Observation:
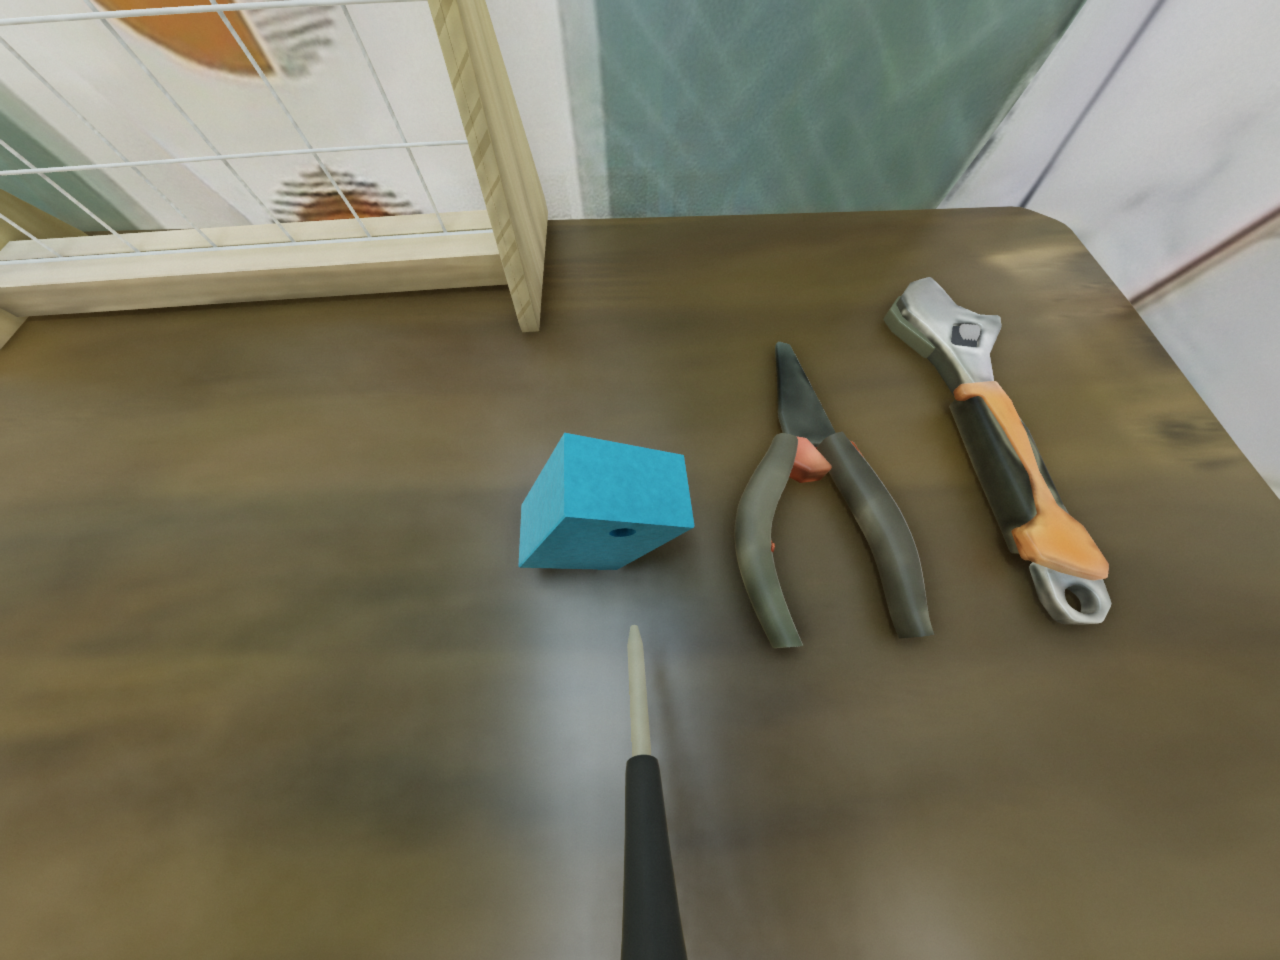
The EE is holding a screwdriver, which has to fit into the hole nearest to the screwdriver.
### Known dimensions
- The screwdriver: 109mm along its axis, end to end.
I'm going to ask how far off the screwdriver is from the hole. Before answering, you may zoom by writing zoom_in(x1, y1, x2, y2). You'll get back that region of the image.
zoom_in(460, 490, 720, 750)
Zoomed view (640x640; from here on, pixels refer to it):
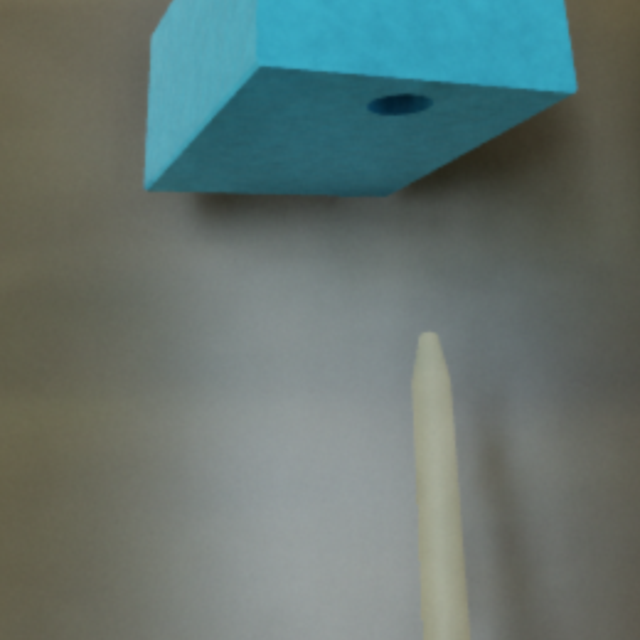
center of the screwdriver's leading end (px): (428,336)
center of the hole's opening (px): (400,105)
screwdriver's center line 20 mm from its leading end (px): (438,505)
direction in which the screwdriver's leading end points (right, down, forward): [-0.07, -0.63, 0.77]
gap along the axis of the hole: 29.4 mm
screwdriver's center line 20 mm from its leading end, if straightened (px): (441,518)
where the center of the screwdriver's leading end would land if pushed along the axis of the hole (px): (412,112)

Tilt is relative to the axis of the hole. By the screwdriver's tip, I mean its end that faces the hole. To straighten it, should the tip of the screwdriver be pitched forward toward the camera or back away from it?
The tip should be pitched forward toward the camera.

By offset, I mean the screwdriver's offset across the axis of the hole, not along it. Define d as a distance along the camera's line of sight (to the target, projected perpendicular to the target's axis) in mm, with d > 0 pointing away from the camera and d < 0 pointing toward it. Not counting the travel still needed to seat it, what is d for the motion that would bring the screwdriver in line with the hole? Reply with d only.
-3.8

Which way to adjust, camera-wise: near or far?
Near.
